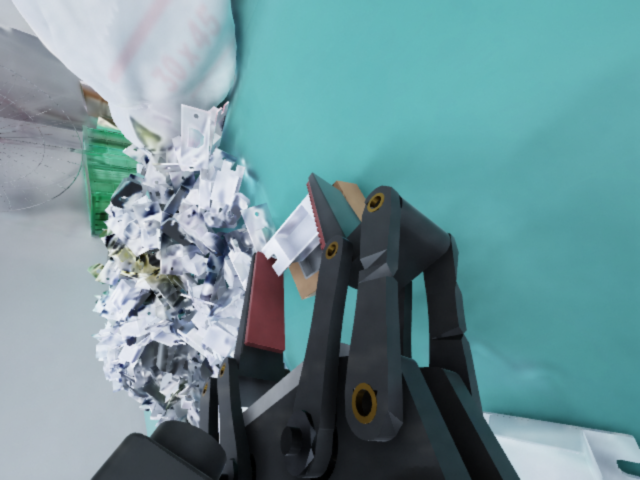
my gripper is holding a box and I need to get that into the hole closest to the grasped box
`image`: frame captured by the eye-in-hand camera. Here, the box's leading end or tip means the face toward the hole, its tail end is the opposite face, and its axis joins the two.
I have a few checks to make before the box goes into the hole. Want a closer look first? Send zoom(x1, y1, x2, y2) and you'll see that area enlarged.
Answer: zoom(240, 160, 380, 300)
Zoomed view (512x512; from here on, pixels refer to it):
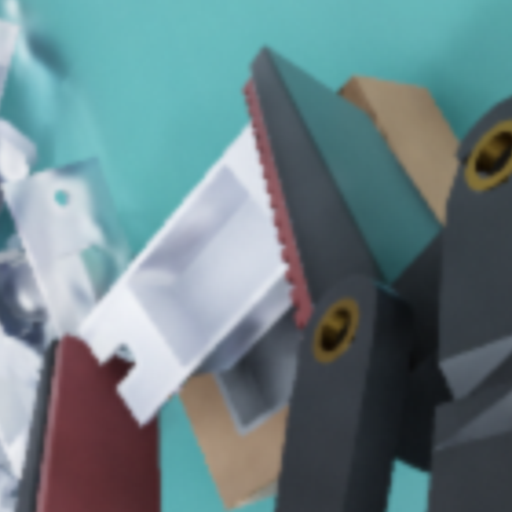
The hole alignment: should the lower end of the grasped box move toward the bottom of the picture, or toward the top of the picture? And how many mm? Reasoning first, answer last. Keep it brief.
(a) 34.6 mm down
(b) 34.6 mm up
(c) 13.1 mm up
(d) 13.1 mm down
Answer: Leading end at (249,272), hole at (267,337)
Gap along the axis ≈ 5.8 mm
Pushed straight in, it lands at (270,270)
Its miss has a component of 65.5 px toward the top of the picture
Scale that way ≈ 4.99 px/mm
Offset = 65.5 / 4.99 = 13.1 mm
Answer: d
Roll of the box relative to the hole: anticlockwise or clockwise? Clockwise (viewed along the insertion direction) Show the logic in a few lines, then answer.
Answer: Across its leading end, its midline runs from (198,328) to (303,212)
Matched to the hole, that would run from (190,314) to (312,226)
So it's rolled about 12° anticlockwise
Answer: anticlockwise
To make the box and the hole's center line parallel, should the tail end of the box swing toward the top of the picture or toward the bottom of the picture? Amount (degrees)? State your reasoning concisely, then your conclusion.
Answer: Leading end at (249,272)
10 mm back along its center line: (219,269)
If it were straight, that would be at (210,275)
The difference has a component of 4.7 px toward the top of the picture
At about 5.39 px/mm, that's 4.7 / 5.39 = 0.9 mm
Its tail end leans asin(0.9 / 10) = 5° that way, so its leading end points toward the bottom of the picture
Answer: down, 5 degrees
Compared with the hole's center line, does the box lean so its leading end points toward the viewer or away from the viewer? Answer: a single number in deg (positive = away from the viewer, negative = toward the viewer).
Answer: 13
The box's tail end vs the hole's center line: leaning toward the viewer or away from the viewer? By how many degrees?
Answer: toward, 13 degrees
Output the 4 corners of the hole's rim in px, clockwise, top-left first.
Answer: (198,324), (293,237), (349,351), (243,429)
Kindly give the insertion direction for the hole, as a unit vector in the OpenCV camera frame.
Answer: [0.69, -0.07, 0.72]
